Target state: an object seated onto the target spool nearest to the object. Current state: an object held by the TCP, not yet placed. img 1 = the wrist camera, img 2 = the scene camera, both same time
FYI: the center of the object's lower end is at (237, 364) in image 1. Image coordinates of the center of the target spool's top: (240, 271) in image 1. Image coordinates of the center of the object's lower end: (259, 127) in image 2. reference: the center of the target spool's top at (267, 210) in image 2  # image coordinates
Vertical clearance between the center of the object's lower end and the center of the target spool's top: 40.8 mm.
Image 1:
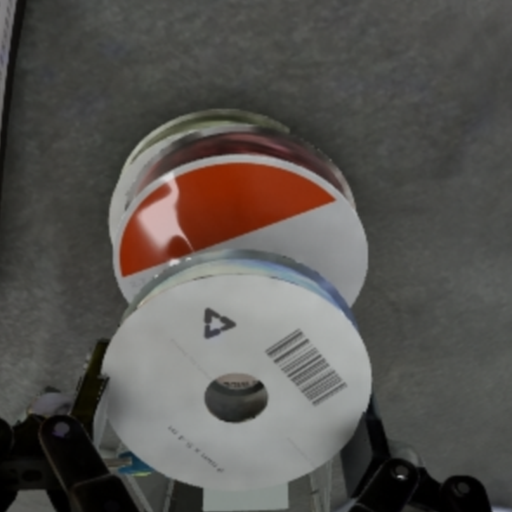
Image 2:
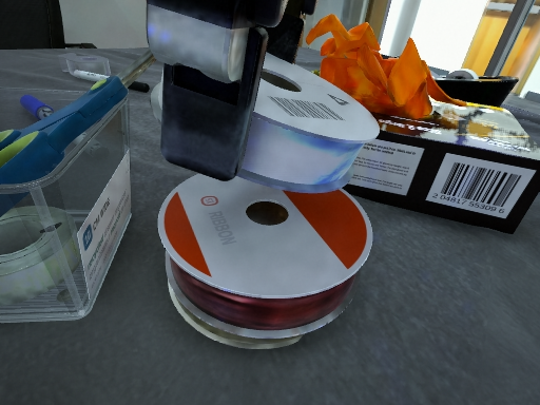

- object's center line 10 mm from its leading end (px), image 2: (268, 104)
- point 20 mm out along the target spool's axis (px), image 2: (270, 174)

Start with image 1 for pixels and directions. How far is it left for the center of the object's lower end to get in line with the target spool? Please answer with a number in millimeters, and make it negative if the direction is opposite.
0
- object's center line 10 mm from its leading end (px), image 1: (238, 381)

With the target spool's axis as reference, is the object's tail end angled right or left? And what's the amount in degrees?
right, 1°
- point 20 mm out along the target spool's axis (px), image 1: (239, 307)
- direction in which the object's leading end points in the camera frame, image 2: [-0.36, 0.75, 0.55]
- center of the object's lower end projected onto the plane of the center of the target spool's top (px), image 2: (254, 209)

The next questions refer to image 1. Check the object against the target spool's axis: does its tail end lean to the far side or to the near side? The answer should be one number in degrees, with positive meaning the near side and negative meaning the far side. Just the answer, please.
16
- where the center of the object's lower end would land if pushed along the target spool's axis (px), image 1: (239, 284)

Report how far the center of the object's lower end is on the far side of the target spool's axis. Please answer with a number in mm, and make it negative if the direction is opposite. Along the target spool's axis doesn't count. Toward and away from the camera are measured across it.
6

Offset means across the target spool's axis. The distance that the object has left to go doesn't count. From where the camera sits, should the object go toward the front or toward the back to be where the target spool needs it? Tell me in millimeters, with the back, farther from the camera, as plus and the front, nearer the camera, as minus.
-6 mm

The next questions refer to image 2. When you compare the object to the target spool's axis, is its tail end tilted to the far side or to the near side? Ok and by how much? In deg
near side, 1°

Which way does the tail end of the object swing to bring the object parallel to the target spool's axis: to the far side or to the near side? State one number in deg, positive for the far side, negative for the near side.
1
